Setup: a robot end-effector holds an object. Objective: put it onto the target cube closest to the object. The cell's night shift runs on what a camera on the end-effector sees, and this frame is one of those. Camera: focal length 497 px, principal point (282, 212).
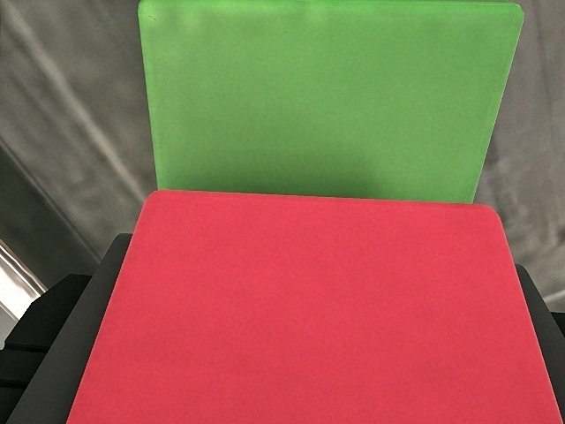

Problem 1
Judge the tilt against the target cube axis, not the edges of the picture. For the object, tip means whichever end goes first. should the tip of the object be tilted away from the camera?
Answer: yes

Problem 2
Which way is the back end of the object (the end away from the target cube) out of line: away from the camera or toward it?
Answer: Away from the camera

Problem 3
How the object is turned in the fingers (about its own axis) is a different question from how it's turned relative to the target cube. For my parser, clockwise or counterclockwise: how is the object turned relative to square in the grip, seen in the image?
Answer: counterclockwise

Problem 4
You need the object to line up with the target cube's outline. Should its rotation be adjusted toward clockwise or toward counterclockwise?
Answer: It should be adjusted toward clockwise.

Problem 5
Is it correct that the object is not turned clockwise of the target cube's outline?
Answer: Yes

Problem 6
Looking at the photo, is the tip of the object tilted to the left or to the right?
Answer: To the right.

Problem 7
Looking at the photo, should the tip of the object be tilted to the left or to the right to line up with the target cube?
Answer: To the left.

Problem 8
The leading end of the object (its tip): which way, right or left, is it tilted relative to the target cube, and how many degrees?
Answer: Right, 13.0°

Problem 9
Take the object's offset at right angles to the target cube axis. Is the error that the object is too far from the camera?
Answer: Yes

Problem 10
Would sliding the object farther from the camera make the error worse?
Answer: Yes

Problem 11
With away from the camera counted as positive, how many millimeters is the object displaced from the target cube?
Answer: 4.3 mm

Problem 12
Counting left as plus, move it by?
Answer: -5.7 mm

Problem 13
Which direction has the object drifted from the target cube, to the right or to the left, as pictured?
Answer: It has drifted to the left.
